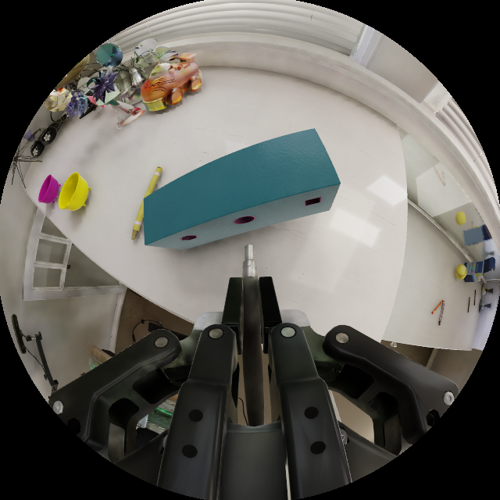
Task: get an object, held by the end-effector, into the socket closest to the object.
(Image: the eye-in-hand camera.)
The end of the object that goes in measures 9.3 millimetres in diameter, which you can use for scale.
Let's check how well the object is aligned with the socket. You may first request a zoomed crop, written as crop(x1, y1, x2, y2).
crop(200, 200, 300, 300)
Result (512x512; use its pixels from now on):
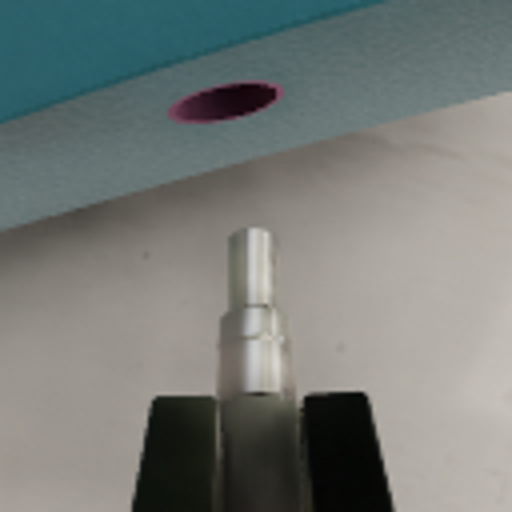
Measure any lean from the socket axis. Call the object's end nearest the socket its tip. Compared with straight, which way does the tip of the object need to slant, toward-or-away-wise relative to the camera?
Toward the camera
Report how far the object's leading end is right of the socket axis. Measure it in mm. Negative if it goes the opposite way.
0.0
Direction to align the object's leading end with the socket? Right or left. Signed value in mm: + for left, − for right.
0.0
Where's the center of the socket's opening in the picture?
[226, 103]
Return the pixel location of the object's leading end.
[252, 237]
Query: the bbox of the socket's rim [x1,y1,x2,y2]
[174, 83, 277, 121]
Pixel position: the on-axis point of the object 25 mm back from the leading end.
[259, 430]
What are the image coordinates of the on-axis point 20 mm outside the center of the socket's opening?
[255, 253]
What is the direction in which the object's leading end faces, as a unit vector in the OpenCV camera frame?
[-0.03, -0.90, 0.43]
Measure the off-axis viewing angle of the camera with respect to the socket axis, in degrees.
72.4°
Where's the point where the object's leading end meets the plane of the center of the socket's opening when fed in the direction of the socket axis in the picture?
[226, 103]
